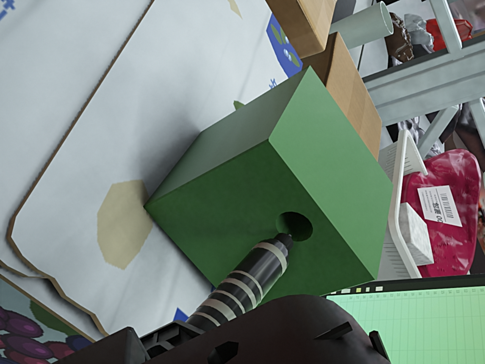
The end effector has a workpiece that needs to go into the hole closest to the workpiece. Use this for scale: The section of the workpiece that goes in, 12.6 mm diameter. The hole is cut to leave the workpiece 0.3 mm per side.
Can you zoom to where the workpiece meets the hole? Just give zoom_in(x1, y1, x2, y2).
zoom_in(180, 180, 340, 340)
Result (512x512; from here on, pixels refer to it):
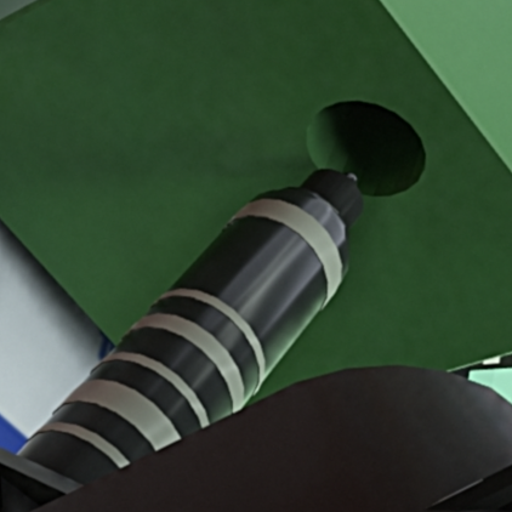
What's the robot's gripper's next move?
Tilt the workpiece's rear end 12.7° right and 2.4° away from the camera, pivoting on its leading end. Move the workpiece 3 mm towards the camera. Then push it straight in.
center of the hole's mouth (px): [365, 149]
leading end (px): [351, 176]
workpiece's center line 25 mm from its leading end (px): [238, 308]
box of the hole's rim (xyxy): [306, 100, 425, 196]
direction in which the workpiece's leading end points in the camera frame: [0.51, -0.44, 0.74]
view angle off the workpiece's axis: 42.7°
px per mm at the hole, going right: 9.3
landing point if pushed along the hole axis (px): [355, 164]
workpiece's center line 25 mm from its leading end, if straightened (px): [286, 341]
